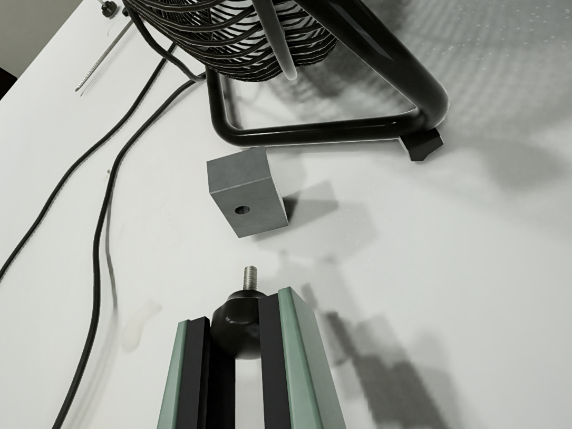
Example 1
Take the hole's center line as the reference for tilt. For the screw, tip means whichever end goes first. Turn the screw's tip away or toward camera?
toward

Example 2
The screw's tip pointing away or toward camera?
away

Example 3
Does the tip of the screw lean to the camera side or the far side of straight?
It leans to the far side, by 19.6°.

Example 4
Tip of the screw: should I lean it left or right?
Left.

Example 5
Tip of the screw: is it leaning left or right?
Right.
